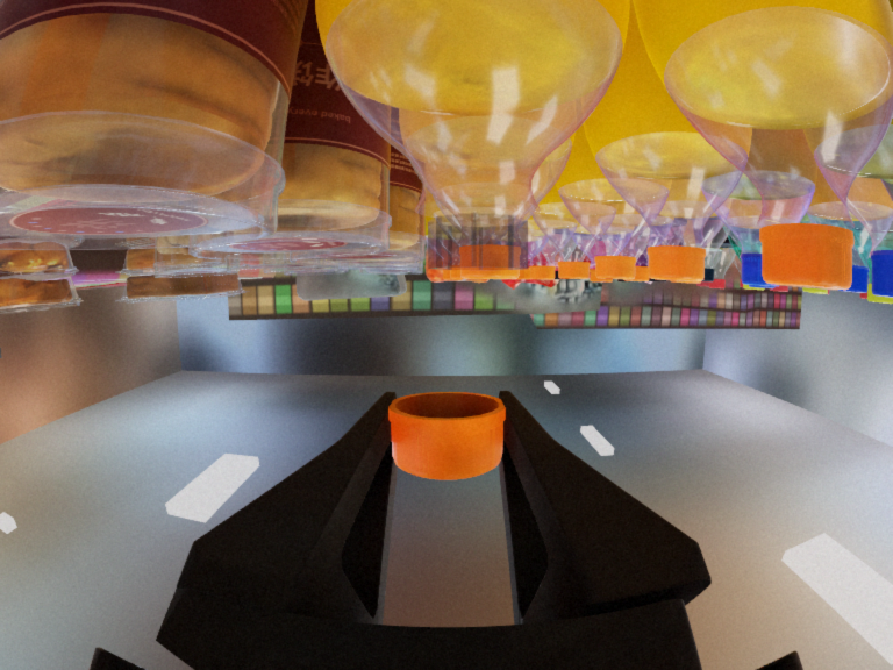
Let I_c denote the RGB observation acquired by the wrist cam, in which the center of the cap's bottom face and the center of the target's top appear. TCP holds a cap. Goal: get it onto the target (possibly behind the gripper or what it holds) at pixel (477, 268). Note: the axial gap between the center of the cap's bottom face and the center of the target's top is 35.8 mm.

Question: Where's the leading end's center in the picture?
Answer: (447, 404)

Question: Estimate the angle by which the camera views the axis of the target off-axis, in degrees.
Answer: 88°

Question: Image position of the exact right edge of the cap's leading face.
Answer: (506, 403)

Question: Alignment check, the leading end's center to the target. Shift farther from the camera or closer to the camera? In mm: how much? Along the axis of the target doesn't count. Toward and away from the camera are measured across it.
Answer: Hard to tell from this view: somewhere between 14 mm closer and 11 mm farther. A closer look or another angle would help.

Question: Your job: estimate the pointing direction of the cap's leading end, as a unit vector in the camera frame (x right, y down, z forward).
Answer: [-0.01, -1.00, -0.07]

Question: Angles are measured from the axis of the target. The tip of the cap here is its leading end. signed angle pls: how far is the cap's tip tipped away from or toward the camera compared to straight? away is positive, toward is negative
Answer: +4°

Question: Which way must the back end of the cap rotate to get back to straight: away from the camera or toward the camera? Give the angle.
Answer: Away from the camera, 4°
